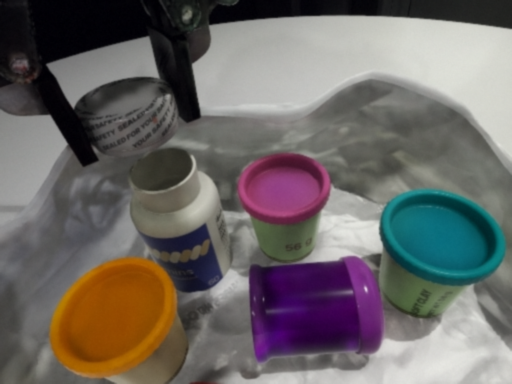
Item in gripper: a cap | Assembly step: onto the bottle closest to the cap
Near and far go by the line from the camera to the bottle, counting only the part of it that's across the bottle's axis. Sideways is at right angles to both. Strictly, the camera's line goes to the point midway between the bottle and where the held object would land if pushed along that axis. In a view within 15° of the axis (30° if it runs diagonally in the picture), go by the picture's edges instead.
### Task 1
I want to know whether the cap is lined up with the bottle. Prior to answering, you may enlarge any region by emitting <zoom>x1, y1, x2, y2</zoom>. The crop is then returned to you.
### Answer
<zoom>50, 60, 220, 230</zoom>
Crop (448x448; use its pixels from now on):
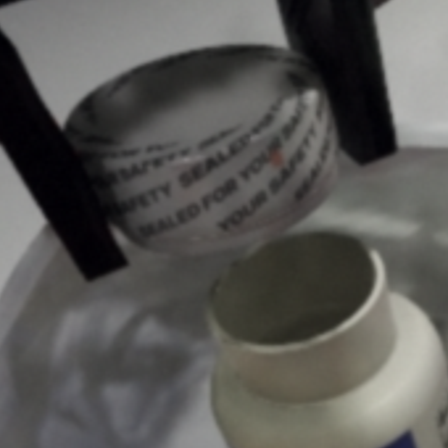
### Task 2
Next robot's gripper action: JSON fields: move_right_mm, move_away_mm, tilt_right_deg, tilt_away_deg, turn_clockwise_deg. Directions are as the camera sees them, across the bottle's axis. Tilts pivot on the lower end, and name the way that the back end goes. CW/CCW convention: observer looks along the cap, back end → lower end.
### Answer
{"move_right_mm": 4.0, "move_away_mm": -5.4, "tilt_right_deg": -2, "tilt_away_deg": -2, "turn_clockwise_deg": 0}
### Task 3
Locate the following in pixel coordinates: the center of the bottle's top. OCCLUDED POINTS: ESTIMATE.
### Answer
[294, 286]
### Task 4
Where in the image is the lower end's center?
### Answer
[230, 191]
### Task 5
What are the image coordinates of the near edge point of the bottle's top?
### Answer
[317, 341]
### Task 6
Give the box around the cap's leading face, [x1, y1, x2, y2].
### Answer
[118, 136, 338, 257]
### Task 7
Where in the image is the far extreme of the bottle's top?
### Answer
[274, 238]
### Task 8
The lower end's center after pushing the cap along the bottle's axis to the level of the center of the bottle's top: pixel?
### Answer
[266, 277]
